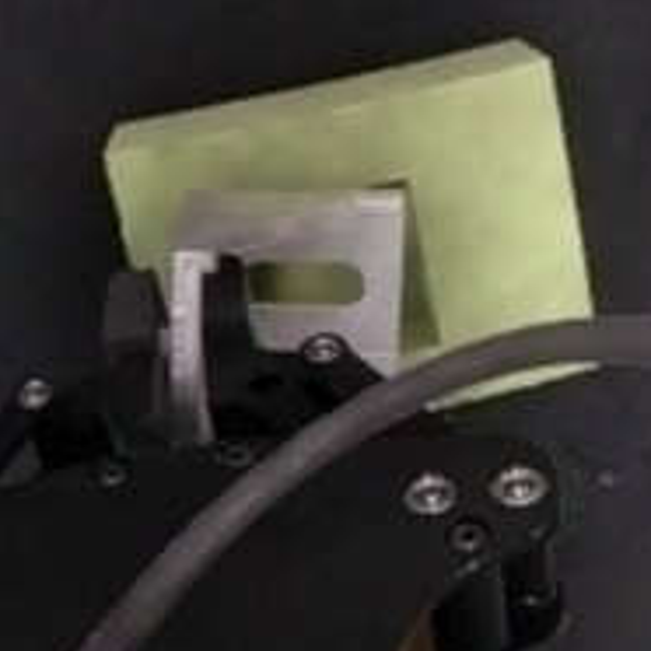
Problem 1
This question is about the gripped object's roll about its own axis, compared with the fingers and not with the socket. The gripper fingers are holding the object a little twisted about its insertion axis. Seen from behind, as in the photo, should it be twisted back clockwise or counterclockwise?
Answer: Counterclockwise
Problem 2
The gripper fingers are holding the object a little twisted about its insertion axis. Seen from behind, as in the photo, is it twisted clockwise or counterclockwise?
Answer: Clockwise
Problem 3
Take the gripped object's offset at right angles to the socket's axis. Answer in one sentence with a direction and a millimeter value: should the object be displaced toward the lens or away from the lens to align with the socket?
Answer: It should be displaced 7.2 mm away from the lens.
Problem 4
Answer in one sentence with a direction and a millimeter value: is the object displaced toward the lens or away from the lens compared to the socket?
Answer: It is displaced 7.2 mm toward the lens.
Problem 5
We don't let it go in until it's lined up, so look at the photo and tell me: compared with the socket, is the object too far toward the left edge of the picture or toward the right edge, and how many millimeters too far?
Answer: Toward the left edge, 4.8 mm
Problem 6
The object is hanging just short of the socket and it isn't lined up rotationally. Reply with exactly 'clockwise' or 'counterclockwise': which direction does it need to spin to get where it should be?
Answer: counterclockwise
